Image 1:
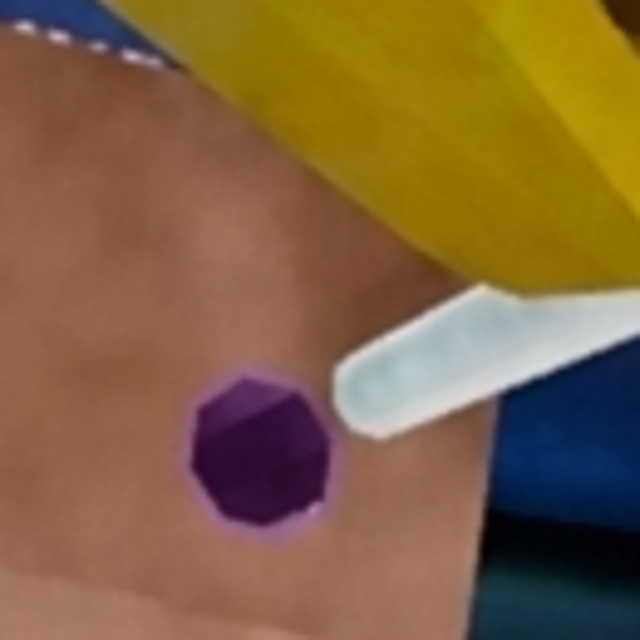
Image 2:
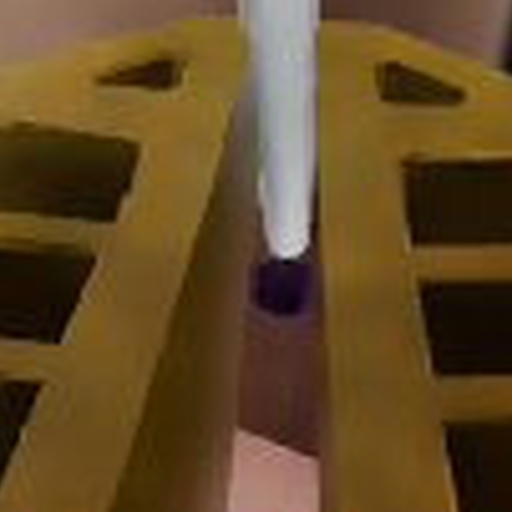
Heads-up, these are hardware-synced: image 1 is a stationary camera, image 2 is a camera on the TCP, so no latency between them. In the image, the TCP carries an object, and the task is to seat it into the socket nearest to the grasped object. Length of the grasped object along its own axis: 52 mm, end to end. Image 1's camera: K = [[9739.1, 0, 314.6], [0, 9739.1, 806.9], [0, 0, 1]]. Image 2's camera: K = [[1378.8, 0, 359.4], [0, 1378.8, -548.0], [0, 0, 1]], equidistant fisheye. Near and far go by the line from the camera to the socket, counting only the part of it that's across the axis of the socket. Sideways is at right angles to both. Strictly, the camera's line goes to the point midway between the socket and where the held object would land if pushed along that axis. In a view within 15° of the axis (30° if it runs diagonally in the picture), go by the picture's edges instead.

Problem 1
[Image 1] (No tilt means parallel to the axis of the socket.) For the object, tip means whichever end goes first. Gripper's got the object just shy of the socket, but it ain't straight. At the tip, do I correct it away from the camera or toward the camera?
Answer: Away
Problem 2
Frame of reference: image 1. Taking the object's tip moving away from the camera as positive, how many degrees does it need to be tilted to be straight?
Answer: 6°
